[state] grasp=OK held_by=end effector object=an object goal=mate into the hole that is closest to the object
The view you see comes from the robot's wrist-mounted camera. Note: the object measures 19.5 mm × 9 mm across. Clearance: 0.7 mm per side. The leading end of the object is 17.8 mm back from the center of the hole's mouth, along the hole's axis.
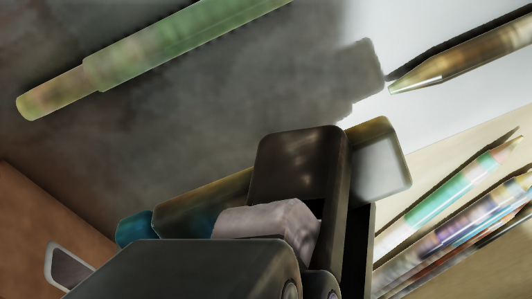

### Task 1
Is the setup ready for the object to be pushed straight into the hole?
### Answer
No. Turn the object 16° counterclockwise, as seen from its back end. Then slide it straight in.
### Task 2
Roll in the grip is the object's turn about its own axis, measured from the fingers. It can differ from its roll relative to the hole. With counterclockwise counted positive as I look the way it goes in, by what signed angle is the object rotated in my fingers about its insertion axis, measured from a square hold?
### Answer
-10°
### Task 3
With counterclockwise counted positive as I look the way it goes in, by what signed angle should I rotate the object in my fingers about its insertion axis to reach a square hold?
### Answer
10°
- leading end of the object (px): (132, 253)
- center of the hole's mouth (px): (77, 277)
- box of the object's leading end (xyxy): [109, 218, 152, 287]
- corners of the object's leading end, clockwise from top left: (116, 218), (152, 264), (148, 287), (109, 240)
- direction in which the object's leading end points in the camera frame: [-0.91, 0.37, 0.17]
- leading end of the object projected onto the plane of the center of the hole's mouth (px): (77, 276)
